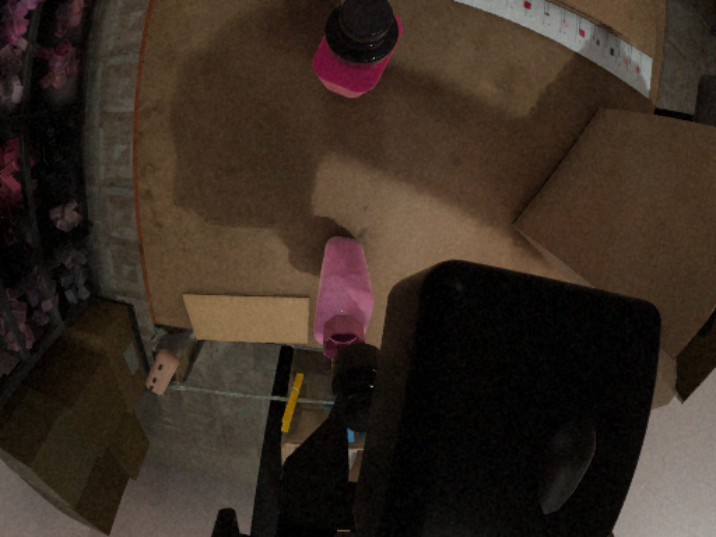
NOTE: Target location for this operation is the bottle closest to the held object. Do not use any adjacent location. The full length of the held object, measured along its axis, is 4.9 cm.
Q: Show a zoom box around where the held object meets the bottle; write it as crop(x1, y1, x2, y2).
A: crop(280, 280, 450, 450)
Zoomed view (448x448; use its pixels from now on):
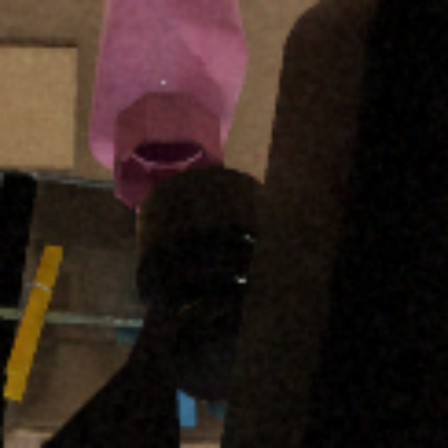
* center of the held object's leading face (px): [208, 225]
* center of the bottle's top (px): [168, 180]
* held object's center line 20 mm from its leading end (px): [213, 278]
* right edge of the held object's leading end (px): [280, 220]
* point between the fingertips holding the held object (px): [220, 328]
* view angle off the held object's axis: 38°
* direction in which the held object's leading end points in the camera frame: [-0.06, -0.35, 0.94]
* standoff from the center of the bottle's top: 13.8 mm
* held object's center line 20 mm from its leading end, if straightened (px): [213, 286]
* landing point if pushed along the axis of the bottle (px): [205, 187]

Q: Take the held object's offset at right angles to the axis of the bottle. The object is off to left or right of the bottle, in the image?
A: Right

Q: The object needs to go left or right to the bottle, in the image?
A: Left

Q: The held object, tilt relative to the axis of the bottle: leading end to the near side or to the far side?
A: far side

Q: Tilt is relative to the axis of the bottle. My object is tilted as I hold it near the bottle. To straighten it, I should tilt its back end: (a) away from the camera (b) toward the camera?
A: a
